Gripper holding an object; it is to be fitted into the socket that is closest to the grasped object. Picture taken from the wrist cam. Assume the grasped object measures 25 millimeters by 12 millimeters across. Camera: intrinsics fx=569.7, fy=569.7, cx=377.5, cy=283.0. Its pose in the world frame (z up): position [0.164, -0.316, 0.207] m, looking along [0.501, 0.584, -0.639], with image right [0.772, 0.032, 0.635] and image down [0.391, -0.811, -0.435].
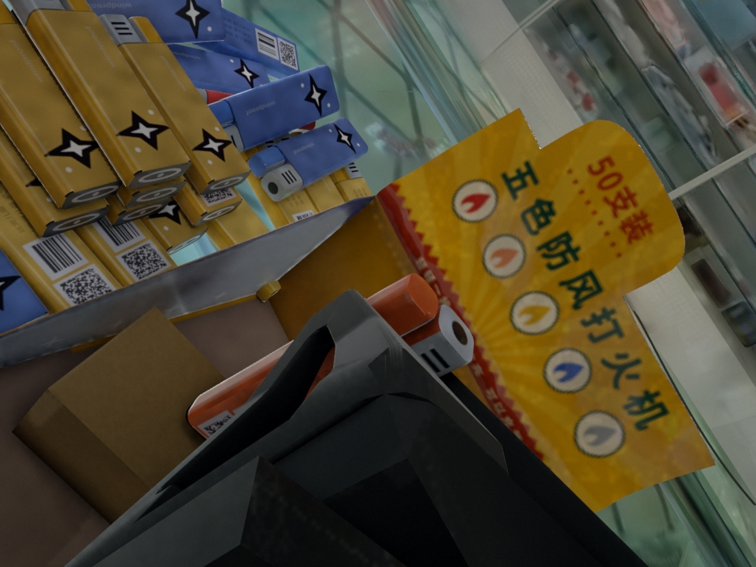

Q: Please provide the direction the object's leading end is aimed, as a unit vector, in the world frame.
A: [-0.17, -0.11, -0.98]
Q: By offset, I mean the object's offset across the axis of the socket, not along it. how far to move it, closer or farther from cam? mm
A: farther, 3 mm
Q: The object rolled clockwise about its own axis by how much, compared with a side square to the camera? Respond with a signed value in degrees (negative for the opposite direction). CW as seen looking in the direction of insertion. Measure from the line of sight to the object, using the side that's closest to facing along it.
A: -28
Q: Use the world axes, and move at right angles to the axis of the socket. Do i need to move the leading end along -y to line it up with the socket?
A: no
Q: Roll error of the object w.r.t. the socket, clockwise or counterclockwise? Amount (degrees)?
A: 8 degrees counterclockwise
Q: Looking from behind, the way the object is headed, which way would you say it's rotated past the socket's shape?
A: Counterclockwise.
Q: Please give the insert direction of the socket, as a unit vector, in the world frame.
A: [0.00, 0.00, -1.00]
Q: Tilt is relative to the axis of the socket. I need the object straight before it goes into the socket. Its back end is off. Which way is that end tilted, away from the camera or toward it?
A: Away from the camera.
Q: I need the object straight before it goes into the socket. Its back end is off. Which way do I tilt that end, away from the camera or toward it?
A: Toward the camera.
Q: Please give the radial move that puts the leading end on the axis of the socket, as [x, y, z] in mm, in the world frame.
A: [2.5, 2.0, 0.0]
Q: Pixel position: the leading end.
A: (222, 431)
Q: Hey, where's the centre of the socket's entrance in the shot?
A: (224, 431)
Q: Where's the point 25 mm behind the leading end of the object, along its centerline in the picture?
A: (278, 402)
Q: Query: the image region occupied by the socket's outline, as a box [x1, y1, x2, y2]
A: [180, 387, 264, 476]
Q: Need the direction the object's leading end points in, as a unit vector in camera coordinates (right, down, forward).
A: [-0.76, 0.45, 0.48]
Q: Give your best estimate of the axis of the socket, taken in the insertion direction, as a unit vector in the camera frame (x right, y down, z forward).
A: [-0.63, 0.44, 0.64]
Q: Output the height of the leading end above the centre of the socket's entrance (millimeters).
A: 4
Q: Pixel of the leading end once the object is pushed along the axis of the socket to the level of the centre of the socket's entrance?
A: (215, 435)
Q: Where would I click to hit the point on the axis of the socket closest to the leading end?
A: (231, 427)
